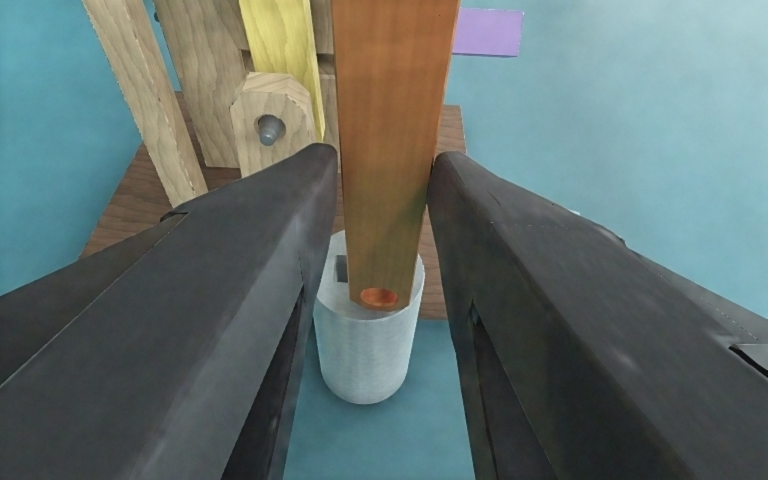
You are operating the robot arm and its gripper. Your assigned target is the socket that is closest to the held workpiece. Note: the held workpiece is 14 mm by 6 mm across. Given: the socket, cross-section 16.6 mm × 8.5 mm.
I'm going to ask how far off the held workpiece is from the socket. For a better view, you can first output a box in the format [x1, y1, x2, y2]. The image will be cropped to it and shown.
[190, 100, 520, 430]
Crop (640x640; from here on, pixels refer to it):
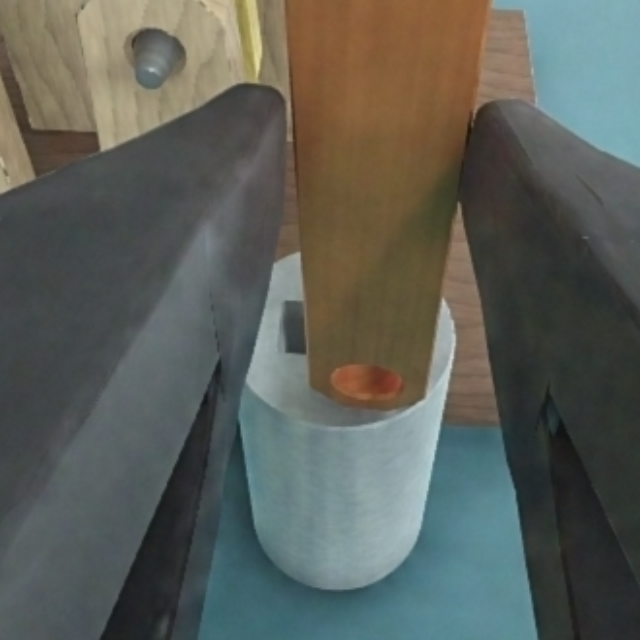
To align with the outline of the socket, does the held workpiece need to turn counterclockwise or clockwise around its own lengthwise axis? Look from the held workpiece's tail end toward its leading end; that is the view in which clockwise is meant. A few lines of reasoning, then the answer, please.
Across its leading end, its midline runs from [333, 384] to [404, 392]
Matched to the socket, that would run from [333, 386] to [404, 389]
So it's rolled about 4° clockwise
Final answer: Counterclockwise
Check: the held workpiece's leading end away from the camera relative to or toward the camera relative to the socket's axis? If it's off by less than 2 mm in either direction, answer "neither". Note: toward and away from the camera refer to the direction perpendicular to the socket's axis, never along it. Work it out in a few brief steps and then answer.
Leading end at [368, 388], socket at [342, 329]
Gap along the axis ≈ 0.5 mm
Pushed straight in, it lands at [368, 390]
Its miss has a component of 59.8 px toward the camera
Scale that way ≈ 6.52 px/mm
Offset = 59.8 / 6.52 = 9.2 mm
Final answer: Toward
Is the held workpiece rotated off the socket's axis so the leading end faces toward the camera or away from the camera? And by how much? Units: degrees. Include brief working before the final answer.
If it were straight, the held workpiece would be seen about 32° from end-on
It's seen about 27° from end-on
Its tail end leans 32 - 27 = 5° toward the camera, so its leading end points away from the camera
Final answer: 5° away
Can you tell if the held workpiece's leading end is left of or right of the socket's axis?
Right
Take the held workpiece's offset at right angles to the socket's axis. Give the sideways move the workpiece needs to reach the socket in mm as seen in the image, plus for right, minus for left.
-3.7 mm
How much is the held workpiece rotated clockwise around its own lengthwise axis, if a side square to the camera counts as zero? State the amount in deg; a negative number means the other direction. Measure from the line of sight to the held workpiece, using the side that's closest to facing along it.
4
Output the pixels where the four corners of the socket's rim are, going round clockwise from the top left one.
[282, 300], [405, 306], [405, 359], [275, 352]
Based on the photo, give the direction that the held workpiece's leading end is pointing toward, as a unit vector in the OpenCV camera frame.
[-0.03, 0.57, 0.82]
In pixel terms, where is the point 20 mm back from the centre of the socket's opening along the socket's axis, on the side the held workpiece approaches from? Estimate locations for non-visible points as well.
[344, 226]
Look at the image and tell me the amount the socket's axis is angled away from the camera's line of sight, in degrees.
36
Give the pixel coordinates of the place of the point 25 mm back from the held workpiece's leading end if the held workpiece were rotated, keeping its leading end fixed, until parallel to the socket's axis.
[377, 258]
